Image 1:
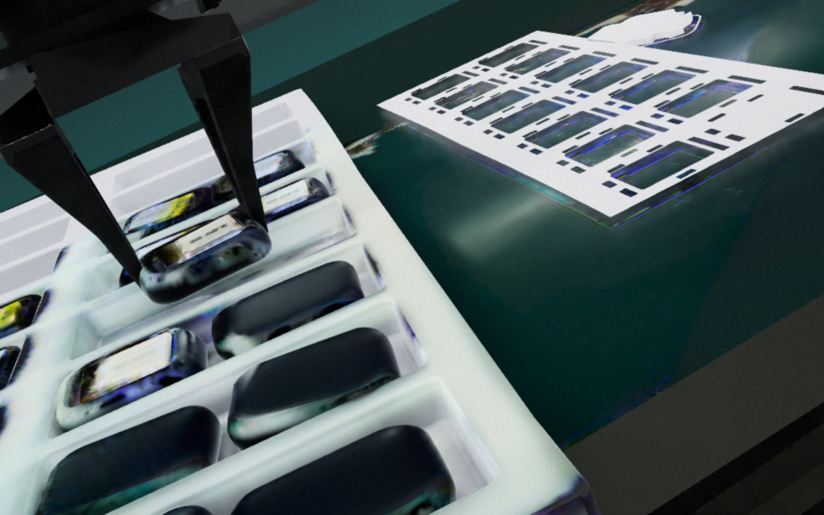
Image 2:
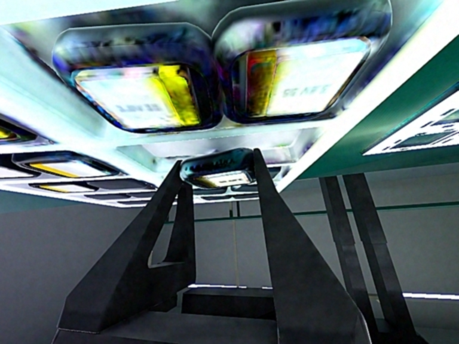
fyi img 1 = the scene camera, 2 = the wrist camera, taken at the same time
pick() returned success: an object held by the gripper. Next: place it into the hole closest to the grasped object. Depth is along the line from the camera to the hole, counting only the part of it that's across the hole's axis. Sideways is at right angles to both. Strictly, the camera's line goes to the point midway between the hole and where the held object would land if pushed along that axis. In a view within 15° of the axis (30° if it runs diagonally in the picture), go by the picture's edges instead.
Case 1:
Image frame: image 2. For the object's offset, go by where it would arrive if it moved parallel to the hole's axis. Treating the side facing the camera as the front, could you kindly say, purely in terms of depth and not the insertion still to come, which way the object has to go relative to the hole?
Toward the front
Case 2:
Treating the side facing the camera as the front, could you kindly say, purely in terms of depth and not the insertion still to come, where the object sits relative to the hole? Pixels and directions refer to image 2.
Behind it
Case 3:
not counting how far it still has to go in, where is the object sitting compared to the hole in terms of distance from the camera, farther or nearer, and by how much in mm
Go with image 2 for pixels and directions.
farther, 3.7 mm
